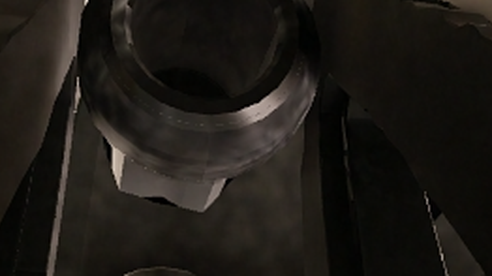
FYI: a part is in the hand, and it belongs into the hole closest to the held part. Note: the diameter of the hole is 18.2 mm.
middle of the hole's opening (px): (175, 129)

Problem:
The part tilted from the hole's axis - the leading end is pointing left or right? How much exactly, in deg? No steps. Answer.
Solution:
left, 4°

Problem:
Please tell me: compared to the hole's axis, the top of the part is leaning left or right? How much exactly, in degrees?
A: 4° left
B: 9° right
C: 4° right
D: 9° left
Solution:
C
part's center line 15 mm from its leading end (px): (189, 81)

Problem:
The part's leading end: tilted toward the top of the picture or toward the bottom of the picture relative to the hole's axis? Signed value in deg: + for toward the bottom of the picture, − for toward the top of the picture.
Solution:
13
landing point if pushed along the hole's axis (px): (171, 150)

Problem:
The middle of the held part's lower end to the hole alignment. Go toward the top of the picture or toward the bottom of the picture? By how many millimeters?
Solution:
up, 2.6 mm

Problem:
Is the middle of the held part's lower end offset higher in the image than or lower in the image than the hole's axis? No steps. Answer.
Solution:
lower
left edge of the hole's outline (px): (101, 129)
